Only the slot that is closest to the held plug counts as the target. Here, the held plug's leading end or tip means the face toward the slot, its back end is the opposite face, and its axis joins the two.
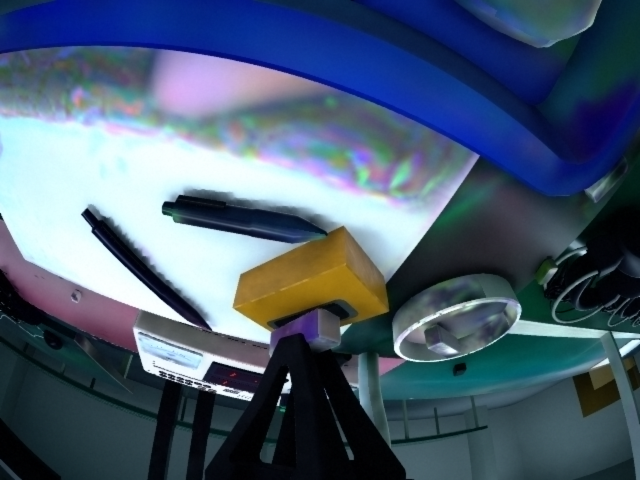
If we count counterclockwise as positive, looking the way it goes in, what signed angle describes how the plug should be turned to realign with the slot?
-11°
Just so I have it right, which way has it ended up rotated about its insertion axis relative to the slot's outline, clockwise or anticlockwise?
Anticlockwise
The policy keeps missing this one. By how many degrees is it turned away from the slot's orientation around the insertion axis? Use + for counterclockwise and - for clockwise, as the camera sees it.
11°
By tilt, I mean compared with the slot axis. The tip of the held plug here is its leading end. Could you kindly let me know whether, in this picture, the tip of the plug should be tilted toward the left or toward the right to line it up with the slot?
The tip should be tilted toward the right.
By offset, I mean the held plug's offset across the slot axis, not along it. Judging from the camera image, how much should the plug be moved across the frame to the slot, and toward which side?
3.7 mm toward the right
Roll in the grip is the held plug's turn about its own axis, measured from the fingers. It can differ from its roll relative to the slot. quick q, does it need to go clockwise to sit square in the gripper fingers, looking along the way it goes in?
yes
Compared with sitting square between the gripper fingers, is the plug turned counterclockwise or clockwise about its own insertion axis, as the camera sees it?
Counterclockwise
